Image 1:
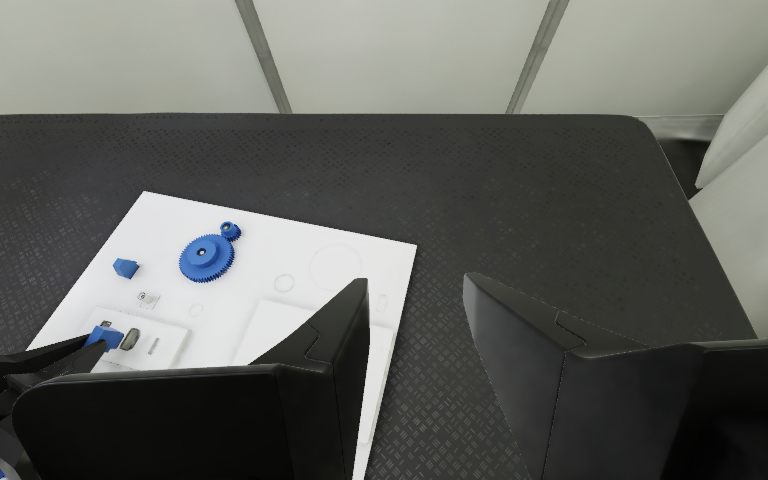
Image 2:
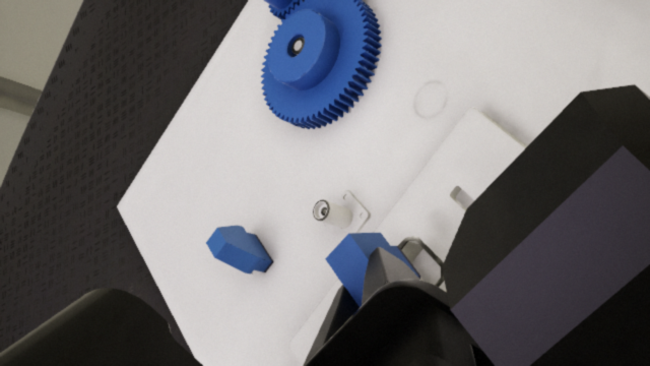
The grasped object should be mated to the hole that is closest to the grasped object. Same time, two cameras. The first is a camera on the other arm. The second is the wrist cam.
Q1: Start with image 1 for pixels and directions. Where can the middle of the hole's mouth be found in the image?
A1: (131,339)
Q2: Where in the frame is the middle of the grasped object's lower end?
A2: (117,340)
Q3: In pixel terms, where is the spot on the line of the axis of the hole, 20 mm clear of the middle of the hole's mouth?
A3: (118,334)
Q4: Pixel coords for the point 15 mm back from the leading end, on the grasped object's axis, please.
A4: (104,339)
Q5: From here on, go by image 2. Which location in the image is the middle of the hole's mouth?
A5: (417,265)
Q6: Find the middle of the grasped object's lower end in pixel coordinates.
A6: (401,268)
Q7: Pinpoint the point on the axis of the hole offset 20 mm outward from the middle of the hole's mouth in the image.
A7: (383,255)
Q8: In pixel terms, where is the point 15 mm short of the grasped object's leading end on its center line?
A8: (376,270)
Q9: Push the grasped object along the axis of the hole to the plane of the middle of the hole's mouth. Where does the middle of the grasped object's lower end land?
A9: (427,275)
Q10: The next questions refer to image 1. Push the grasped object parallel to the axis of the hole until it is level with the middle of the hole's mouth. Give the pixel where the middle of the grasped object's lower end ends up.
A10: (128,344)
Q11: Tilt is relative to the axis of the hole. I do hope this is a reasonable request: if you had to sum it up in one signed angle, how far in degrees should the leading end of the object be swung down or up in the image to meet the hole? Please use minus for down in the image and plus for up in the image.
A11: -12°
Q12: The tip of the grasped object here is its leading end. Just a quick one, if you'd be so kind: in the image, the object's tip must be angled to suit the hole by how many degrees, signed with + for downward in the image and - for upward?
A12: +12°
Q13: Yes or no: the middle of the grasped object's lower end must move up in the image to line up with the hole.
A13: yes
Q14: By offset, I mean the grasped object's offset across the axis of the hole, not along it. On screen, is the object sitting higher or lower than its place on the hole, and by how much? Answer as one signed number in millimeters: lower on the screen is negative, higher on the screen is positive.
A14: -6 mm
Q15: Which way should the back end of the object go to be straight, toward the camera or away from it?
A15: Toward the camera, by 6°.
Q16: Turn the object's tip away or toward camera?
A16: away
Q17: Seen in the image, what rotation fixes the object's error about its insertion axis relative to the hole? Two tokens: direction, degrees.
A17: anticlockwise 10
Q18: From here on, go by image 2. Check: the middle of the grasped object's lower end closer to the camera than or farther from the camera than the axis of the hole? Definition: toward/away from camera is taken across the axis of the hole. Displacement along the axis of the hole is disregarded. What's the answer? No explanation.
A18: closer
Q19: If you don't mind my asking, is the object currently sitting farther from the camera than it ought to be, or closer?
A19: closer
